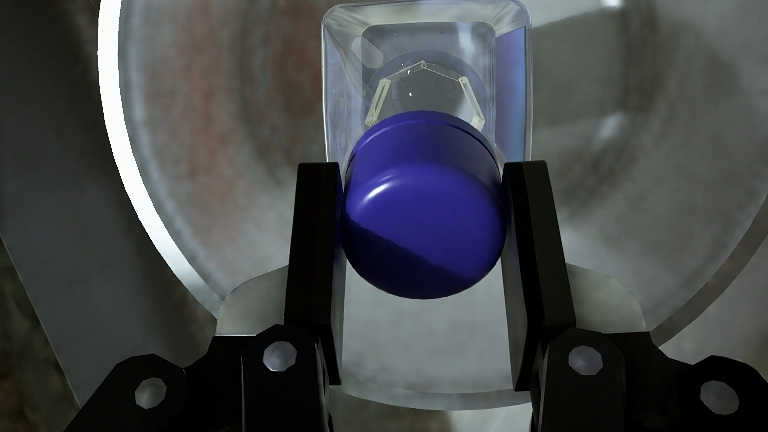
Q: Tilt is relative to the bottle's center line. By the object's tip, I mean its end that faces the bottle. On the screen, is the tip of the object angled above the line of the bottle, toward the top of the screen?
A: Yes
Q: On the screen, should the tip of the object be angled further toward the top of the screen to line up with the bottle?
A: No
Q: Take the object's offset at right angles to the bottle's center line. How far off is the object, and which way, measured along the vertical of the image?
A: 11 mm toward the bottom
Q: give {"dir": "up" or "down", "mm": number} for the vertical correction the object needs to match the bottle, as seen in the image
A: {"dir": "up", "mm": 11}
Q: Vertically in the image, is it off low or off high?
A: Low
